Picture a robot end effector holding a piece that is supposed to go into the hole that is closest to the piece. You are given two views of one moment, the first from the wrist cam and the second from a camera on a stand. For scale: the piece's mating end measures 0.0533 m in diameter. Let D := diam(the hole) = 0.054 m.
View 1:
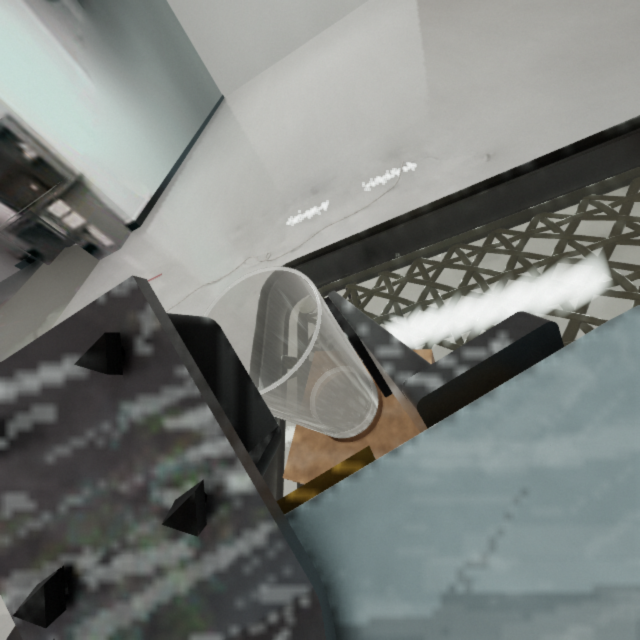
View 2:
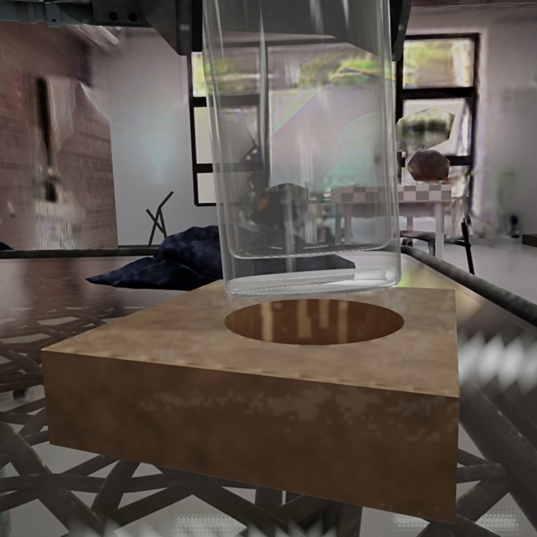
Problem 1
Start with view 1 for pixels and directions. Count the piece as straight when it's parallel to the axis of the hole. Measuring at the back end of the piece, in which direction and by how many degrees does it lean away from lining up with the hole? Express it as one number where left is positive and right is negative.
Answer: -4°
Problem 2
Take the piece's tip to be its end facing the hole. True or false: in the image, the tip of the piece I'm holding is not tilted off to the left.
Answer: False
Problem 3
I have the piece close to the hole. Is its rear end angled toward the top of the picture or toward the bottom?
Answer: Bottom
